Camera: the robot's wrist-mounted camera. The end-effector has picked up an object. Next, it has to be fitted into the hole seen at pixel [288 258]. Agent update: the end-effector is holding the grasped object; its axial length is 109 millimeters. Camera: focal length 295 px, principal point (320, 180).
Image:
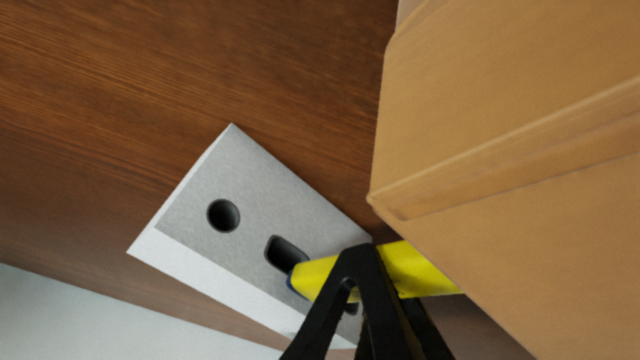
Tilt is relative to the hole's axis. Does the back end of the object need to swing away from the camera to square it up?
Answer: No
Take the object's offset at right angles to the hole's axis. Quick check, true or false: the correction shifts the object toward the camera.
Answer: False
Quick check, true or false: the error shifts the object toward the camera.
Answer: True
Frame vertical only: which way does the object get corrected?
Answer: Toward the top
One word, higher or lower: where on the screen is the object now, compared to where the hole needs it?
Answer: lower
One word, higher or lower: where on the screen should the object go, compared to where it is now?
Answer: higher
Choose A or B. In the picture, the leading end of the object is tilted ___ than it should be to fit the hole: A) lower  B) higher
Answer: B
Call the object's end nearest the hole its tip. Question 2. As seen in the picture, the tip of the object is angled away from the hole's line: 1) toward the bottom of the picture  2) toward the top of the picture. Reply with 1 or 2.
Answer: 2
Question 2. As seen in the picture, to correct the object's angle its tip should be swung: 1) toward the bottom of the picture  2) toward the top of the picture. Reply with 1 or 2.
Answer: 1
